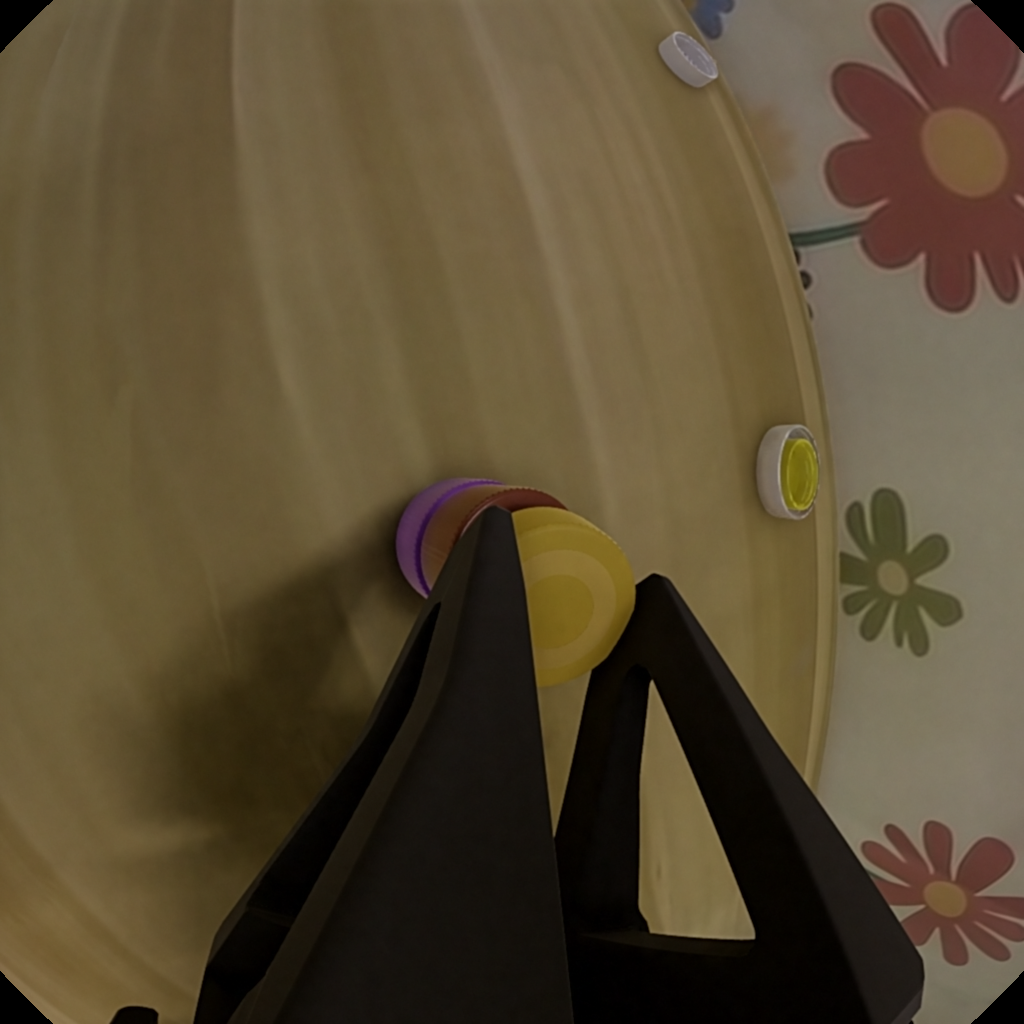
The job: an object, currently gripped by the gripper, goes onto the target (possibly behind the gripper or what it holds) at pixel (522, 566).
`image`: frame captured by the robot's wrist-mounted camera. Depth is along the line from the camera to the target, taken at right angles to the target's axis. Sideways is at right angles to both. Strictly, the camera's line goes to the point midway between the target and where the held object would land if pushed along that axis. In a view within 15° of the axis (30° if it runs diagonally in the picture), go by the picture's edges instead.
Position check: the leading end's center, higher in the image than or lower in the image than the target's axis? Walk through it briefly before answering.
Leading end at x=536, y=587, target at x=522, y=566
Gap along the axis ≈ 5.6 mm
Pushed straight on, it lands at x=521, y=581
Its miss has a component of 14.3 px down in the image
Scale that way ≈ 5.37 px/mm
Offset = 14.3 / 5.37 = 2.7 mm
So: Lower
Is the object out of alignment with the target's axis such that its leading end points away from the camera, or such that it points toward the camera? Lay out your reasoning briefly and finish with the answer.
Leading end at x=536, y=587
10 mm back along its center line: x=554, y=612
If it were straight, that would be at x=568, y=601
The difference has a component of 6.9 px toward the camera
At about 5.05 px/mm, that's 6.9 / 5.05 = 1.4 mm
Its tail end leans asin(1.4 / 10) = 8° that way, so its leading end points away from the camera
So: Away
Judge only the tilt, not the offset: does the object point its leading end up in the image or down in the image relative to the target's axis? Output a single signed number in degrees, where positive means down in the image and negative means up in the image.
-14
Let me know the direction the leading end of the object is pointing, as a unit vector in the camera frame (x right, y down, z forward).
[-0.24, -0.24, 0.94]
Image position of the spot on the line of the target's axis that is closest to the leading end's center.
x=537, y=571
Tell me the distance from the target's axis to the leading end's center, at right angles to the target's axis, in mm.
2.8
